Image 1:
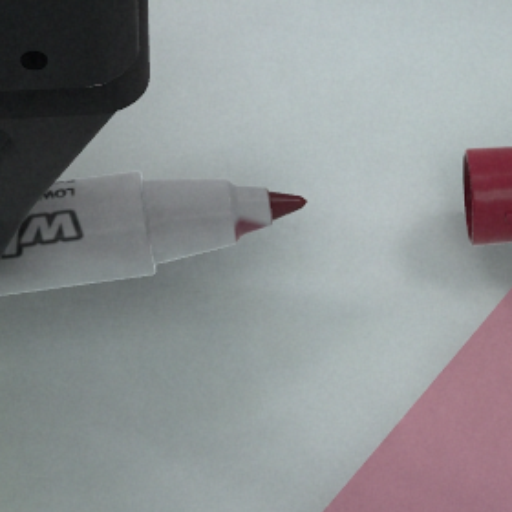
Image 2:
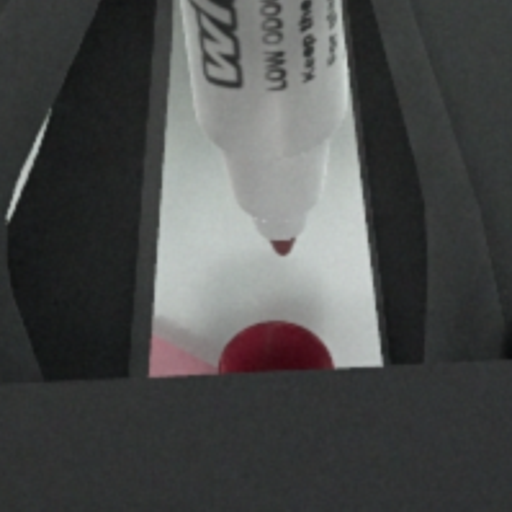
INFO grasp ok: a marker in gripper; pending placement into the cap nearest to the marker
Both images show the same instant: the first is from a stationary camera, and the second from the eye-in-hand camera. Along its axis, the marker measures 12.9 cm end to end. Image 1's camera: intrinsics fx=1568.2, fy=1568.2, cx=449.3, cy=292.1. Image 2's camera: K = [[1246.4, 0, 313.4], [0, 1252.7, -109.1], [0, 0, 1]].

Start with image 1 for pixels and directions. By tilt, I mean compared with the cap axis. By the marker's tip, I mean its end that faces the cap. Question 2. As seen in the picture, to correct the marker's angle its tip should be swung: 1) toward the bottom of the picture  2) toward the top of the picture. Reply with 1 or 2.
1
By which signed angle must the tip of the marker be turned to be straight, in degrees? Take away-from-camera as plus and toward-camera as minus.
-5°
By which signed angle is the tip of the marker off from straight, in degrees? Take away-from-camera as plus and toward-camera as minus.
+5°
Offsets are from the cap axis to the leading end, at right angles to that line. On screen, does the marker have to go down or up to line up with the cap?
Down
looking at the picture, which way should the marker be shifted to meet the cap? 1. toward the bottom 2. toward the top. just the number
1
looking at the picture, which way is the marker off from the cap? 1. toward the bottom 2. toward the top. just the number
2
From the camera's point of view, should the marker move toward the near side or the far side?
Toward the far side.
